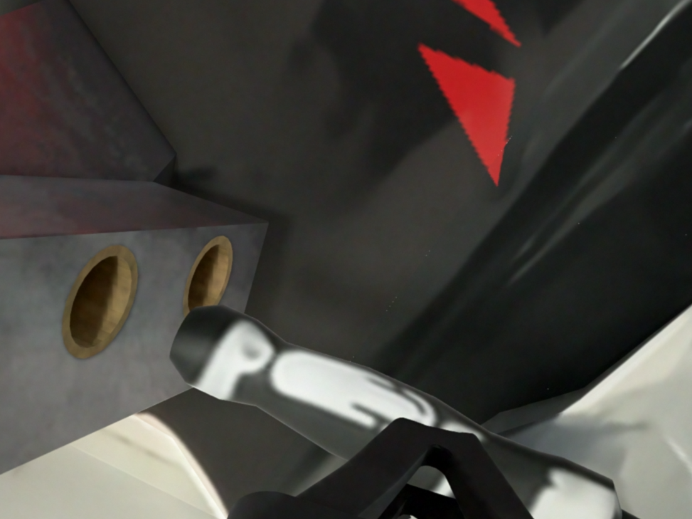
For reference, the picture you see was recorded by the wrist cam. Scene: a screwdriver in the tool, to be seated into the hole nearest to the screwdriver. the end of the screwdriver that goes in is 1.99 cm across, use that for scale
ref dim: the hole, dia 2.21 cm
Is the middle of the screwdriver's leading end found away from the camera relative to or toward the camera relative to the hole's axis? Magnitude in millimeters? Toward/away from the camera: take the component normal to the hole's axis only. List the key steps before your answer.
Leading end at [184, 334], hole at [102, 302]
Gap along the axis ≈ 18.4 mm
Pushed straight in, it lands at [118, 307]
Its miss has a component of 16.9 px away from the camera
Scale that way ≈ 2.2 px/mm
Offset = 16.9 / 2.2 = 7.7 mm
=> 7.7 mm away
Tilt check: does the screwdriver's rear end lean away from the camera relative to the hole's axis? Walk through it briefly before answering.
If it were straight, the screwdriver would be seen about 66° from end-on
It's seen about 76° from end-on
Its rear end leans 76 - 66 = 10° away from the camera, so its leading end points toward the camera
=> yes
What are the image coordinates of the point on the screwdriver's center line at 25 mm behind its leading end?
[282, 379]
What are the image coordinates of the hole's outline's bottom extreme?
[82, 347]
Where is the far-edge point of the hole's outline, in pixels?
[124, 310]
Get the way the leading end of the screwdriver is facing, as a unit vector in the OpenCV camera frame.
[-0.91, -0.40, 0.11]
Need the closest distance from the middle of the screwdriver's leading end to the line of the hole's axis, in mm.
7.7
